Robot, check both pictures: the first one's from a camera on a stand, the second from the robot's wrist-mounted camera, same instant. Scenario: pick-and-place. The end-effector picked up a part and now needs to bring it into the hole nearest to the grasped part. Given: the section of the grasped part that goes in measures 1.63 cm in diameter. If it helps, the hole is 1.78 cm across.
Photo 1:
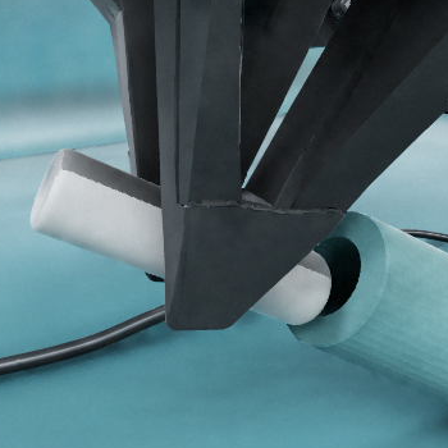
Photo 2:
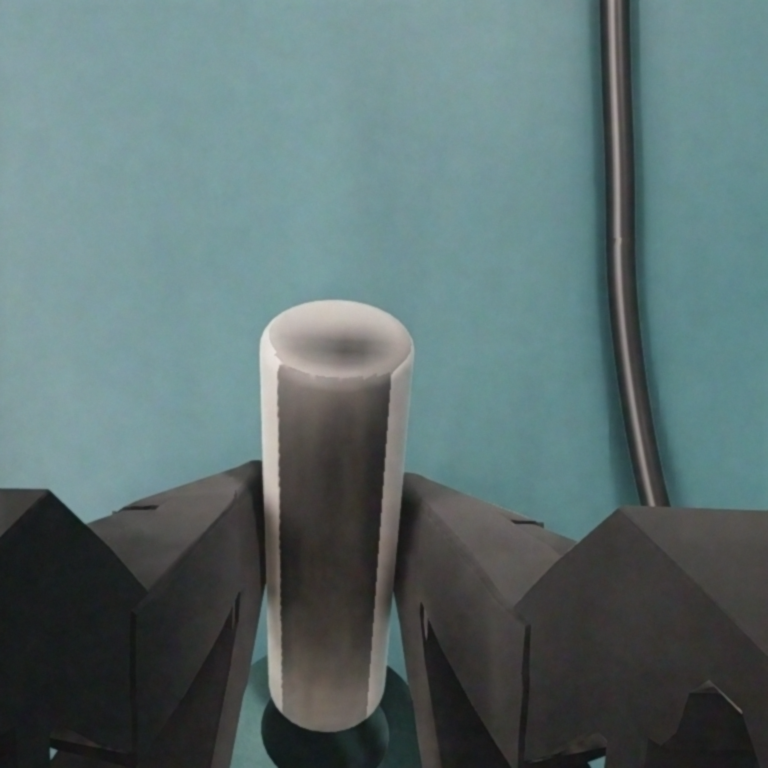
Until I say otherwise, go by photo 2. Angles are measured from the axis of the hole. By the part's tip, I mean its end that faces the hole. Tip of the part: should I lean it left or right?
Left.

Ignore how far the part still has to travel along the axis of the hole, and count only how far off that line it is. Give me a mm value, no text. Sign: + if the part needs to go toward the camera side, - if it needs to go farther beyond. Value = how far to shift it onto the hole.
4.4

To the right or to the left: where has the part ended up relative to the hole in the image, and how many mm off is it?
To the left, 1.0 mm

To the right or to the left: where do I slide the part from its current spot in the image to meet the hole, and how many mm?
To the right, 1.0 mm

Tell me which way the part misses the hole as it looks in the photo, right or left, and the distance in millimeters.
Left, 1.0 millimeters
